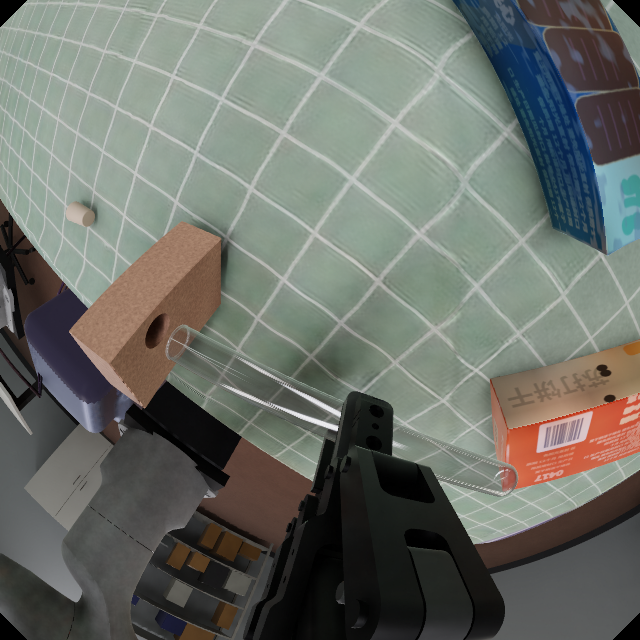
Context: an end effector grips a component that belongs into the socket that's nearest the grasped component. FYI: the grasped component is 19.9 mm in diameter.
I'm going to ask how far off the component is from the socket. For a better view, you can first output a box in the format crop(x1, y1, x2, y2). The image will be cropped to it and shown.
crop(100, 260, 300, 460)
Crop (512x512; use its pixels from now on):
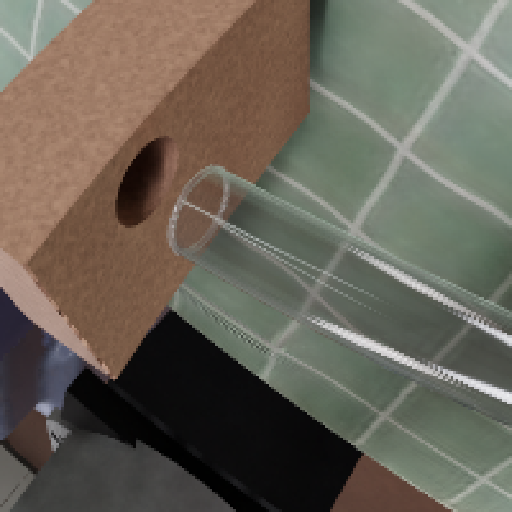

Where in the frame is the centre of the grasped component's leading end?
(197, 209)

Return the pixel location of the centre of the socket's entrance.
(147, 182)

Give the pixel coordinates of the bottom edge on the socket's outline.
(124, 226)

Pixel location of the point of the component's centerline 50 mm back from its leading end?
(415, 324)

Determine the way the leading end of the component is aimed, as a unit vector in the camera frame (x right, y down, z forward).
[-0.91, -0.40, 0.08]

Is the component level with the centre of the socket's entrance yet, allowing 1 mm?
no

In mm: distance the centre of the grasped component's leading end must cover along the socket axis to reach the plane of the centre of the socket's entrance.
12.2 mm

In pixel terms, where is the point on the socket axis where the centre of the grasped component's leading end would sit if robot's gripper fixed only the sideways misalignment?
(193, 209)

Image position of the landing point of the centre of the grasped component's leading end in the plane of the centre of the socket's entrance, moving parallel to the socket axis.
(151, 182)

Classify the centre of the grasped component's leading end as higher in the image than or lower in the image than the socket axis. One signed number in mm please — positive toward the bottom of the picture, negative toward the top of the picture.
-0.5

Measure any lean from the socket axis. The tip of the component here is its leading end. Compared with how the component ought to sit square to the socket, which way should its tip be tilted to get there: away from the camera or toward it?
Toward it

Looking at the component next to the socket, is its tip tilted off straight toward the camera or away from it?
Its tip is tilted off away from the camera.
